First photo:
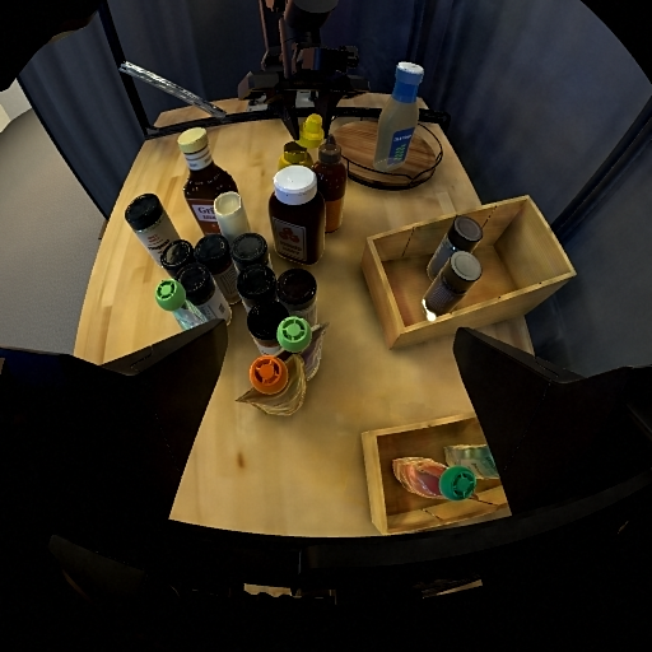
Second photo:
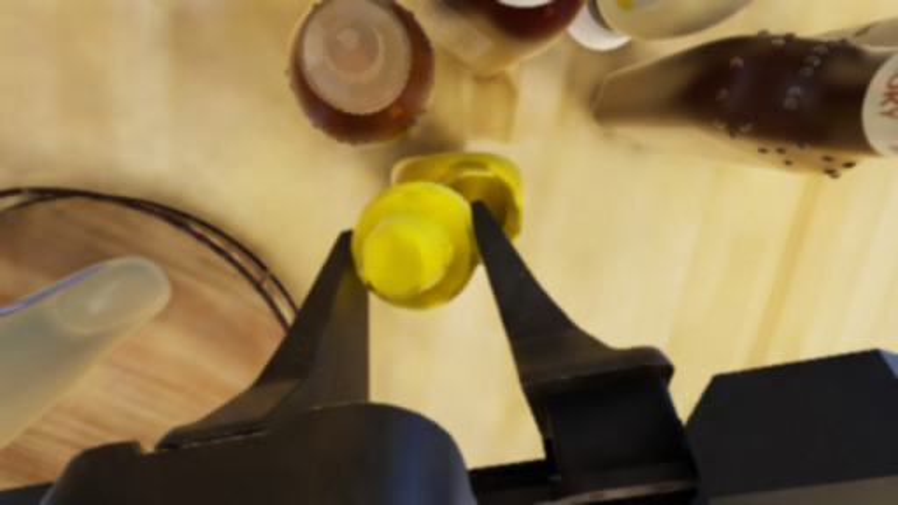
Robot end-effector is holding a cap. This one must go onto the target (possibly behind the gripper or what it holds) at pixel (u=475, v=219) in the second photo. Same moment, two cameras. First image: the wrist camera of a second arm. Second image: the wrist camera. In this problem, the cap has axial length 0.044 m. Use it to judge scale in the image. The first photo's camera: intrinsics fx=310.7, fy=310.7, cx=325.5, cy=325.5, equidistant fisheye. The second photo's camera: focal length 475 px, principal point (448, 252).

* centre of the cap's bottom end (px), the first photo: (307, 140)
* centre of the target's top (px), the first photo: (295, 147)
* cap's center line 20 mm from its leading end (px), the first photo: (311, 129)
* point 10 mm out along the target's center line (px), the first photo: (294, 142)
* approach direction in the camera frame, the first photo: [-0.03, 0.37, 0.93]
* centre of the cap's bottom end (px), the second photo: (423, 241)
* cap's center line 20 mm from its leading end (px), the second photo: (411, 250)
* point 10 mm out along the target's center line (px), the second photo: (481, 225)
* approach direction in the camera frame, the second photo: [-0.13, -0.25, 0.96]
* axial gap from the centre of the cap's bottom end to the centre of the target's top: 6.7 mm
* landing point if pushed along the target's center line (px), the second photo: (421, 237)
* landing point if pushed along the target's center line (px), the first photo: (307, 143)
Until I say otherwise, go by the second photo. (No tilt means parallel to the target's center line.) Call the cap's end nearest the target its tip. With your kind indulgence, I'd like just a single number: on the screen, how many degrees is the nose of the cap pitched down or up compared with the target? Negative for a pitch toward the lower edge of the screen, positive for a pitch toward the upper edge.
-6°
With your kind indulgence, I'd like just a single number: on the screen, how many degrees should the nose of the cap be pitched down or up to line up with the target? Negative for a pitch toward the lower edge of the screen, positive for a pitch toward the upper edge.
+6°
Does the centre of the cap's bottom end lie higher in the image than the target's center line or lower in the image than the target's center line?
lower
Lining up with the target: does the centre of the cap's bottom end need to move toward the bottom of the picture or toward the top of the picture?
up
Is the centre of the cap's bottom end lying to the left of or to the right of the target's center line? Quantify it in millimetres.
left, 19.8 mm
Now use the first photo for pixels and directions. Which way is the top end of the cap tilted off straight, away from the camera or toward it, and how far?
Toward the camera, 4 degrees
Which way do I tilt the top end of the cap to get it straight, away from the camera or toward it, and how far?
Away from the camera, 4 degrees
